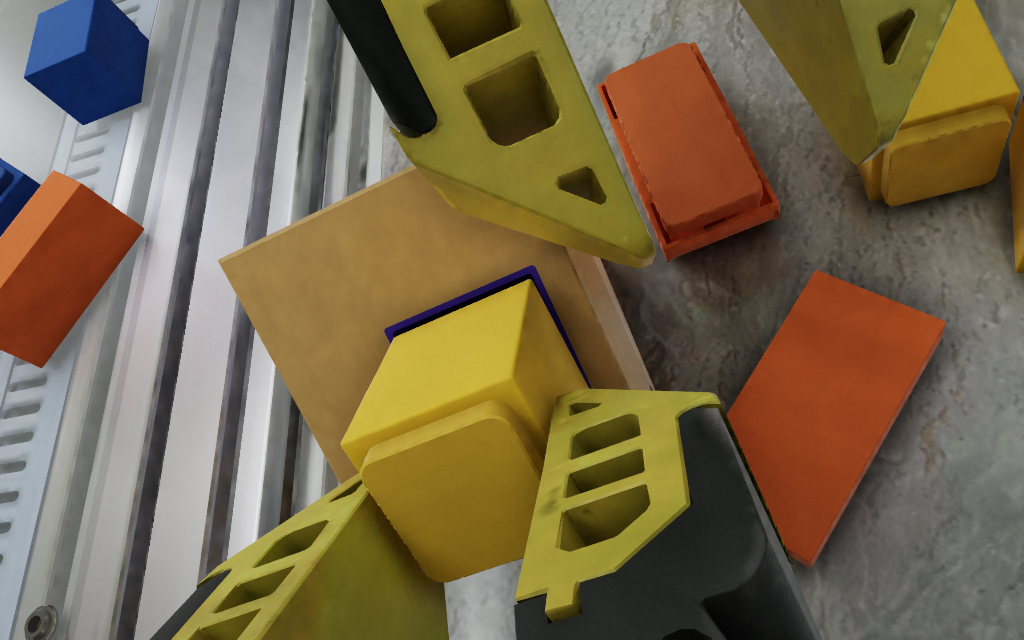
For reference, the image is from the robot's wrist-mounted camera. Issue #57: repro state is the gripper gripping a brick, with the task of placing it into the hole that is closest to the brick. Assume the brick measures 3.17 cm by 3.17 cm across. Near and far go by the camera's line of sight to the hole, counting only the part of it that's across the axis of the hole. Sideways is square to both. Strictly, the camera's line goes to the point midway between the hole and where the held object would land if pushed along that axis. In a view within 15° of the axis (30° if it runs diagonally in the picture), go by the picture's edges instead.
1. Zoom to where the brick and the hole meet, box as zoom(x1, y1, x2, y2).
zoom(260, 120, 620, 480)
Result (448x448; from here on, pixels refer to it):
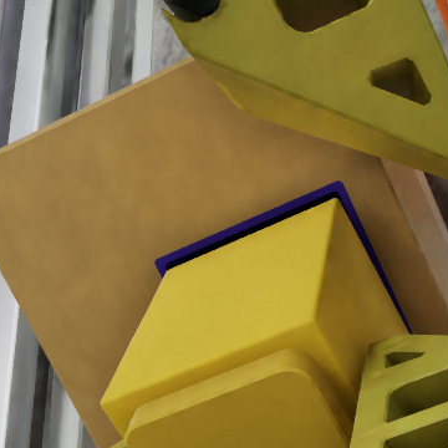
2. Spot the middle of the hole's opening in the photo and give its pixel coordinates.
(290, 314)
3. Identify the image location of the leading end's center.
(294, 313)
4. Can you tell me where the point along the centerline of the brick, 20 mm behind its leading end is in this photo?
(279, 379)
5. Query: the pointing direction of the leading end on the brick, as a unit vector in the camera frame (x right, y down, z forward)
[0.10, -0.43, 0.90]
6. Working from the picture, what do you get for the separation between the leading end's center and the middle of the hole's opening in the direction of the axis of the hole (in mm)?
3.0
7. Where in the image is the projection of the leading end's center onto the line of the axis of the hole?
(287, 320)
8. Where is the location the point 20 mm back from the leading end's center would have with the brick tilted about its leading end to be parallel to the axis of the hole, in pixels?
(271, 360)
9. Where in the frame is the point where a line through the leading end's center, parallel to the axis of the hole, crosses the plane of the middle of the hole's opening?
(297, 307)
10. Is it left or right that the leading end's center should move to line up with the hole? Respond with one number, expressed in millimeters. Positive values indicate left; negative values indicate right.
0.6
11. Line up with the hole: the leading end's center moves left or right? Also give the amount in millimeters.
0.6 mm left
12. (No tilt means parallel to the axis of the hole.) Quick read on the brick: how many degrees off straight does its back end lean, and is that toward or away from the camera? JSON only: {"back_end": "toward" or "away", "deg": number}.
{"back_end": "away", "deg": 7}
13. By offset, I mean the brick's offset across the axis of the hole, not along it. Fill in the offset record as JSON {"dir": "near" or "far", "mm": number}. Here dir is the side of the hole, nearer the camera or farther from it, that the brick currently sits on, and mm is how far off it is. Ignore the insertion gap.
{"dir": "near", "mm": 1.6}
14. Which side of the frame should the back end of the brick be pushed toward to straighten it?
Left
